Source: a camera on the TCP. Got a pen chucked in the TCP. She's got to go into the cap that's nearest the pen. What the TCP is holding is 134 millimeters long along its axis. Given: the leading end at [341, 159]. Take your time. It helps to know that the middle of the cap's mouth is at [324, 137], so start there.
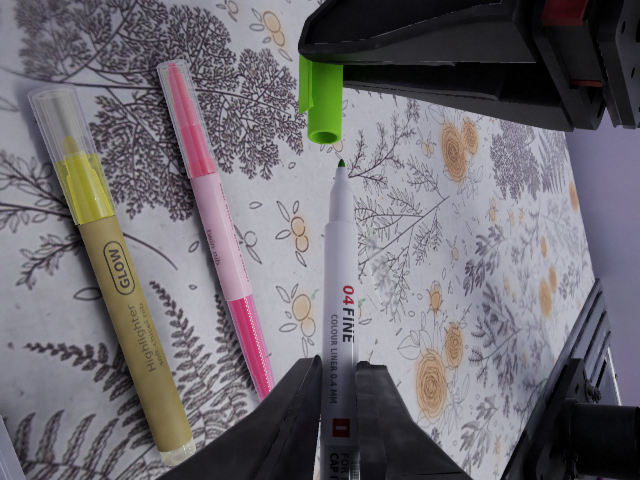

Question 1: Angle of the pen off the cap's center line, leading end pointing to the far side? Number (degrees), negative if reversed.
+7

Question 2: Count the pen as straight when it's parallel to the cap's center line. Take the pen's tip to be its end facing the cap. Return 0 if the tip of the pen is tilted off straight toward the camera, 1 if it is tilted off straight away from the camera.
1

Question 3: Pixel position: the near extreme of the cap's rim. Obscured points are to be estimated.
[324, 131]

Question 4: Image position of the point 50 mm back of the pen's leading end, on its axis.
[340, 311]

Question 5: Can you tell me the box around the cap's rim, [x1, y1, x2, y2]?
[311, 131, 337, 142]

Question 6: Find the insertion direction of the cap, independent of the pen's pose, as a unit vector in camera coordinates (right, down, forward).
[0.03, -0.97, 0.23]

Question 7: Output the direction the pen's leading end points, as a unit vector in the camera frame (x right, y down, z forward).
[0.02, -0.93, 0.35]

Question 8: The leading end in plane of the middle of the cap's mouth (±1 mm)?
no

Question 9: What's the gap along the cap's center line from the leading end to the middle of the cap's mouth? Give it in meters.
0.007 m

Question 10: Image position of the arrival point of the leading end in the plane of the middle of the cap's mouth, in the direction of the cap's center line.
[342, 137]

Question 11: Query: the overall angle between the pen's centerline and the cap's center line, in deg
7°
